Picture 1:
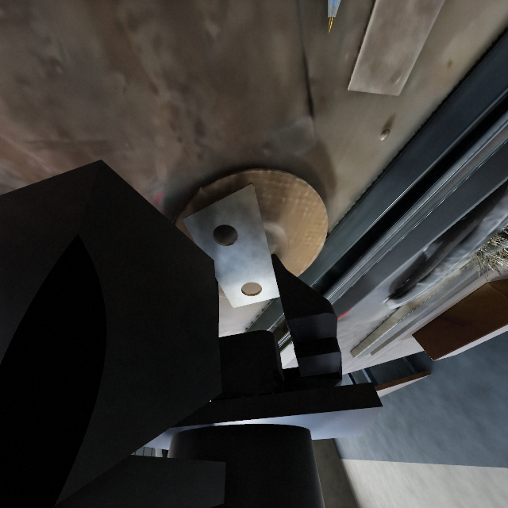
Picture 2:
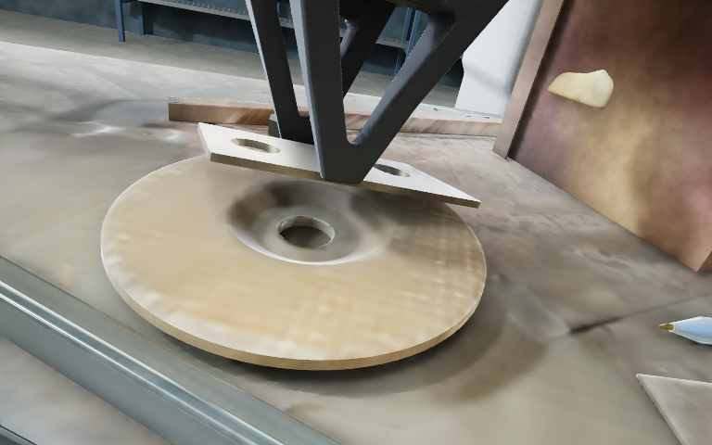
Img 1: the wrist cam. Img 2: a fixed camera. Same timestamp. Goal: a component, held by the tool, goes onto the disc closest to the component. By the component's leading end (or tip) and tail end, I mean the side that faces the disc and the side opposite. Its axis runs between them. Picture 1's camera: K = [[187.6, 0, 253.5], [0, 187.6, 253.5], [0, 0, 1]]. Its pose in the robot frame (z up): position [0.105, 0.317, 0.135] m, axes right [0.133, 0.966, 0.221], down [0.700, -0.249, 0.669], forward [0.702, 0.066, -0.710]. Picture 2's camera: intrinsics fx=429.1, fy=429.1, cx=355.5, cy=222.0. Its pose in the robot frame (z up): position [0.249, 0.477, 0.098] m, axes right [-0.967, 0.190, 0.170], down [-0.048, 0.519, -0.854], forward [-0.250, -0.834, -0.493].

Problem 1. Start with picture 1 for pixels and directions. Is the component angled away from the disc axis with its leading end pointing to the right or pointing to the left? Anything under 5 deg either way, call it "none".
Right
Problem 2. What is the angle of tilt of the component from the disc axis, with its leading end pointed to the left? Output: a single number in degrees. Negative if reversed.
-9
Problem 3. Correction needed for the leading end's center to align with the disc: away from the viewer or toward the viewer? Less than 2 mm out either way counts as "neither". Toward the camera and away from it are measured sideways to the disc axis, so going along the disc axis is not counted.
Away
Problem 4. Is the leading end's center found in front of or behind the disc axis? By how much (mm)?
In front, 12 mm
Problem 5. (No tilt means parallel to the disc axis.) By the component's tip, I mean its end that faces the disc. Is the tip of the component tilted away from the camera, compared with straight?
Yes
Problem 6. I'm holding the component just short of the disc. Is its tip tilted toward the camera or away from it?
Away from the camera.
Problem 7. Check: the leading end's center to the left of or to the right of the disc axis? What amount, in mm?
Left, 13 mm
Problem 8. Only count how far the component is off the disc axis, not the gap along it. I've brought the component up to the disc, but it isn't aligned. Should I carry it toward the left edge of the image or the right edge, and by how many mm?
The right edge, 13 mm
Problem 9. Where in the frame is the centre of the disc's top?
[254, 251]
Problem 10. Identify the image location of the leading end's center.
[240, 258]
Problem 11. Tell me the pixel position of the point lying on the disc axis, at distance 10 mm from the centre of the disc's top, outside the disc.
[256, 259]
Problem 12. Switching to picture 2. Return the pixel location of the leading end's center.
[338, 169]
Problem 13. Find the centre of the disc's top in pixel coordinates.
[309, 216]
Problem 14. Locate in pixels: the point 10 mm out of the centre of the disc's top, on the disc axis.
[312, 193]
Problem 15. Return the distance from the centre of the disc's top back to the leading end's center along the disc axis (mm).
16 mm
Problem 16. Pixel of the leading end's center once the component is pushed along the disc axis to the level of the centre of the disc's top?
[333, 202]
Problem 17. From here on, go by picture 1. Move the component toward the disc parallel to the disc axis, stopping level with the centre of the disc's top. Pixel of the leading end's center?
[237, 246]
